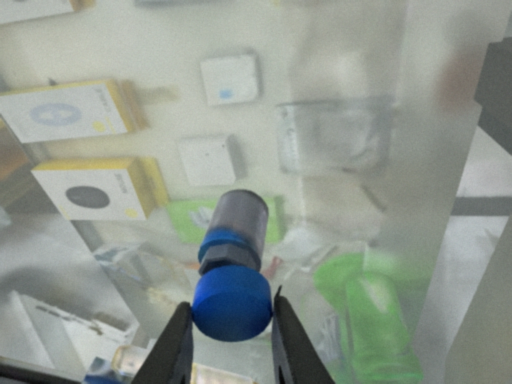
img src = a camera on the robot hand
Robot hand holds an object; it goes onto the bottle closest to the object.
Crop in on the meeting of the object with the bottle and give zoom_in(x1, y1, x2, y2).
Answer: zoom_in(190, 200, 320, 330)
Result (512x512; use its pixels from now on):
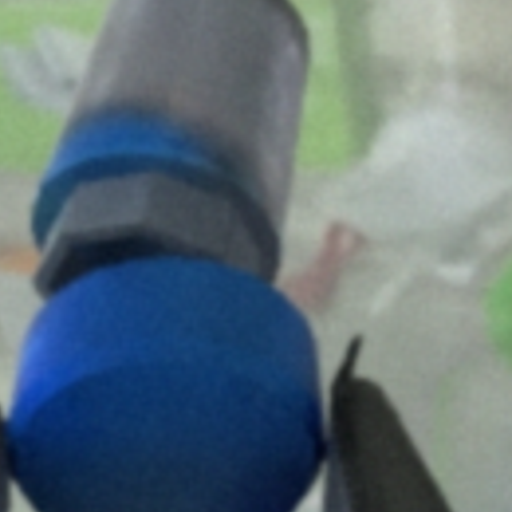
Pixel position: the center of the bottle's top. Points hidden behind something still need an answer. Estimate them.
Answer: (140, 299)
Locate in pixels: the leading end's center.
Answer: (169, 368)
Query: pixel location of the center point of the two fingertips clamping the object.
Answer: (170, 434)
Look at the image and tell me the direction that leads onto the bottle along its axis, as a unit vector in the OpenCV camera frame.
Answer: [0.13, -0.59, 0.79]
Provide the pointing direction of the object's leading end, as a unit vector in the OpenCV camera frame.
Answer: [-0.04, -0.50, 0.87]
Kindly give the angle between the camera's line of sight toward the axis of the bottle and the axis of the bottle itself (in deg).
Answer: 54
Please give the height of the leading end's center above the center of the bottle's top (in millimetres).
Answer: 8
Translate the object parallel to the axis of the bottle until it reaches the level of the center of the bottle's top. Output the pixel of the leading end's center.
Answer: (186, 293)
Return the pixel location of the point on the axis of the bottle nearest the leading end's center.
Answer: (121, 374)
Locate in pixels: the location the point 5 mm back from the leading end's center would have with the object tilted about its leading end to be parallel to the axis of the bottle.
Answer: (158, 420)
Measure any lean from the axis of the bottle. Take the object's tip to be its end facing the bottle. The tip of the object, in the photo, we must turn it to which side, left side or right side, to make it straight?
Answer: right
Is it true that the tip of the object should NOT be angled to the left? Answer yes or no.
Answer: yes
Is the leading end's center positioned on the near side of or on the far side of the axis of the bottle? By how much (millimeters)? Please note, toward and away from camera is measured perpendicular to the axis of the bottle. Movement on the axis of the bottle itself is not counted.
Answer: 2 mm to the near side
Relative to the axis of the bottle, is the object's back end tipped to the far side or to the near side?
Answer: near side
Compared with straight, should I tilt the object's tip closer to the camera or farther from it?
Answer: Closer to the camera.
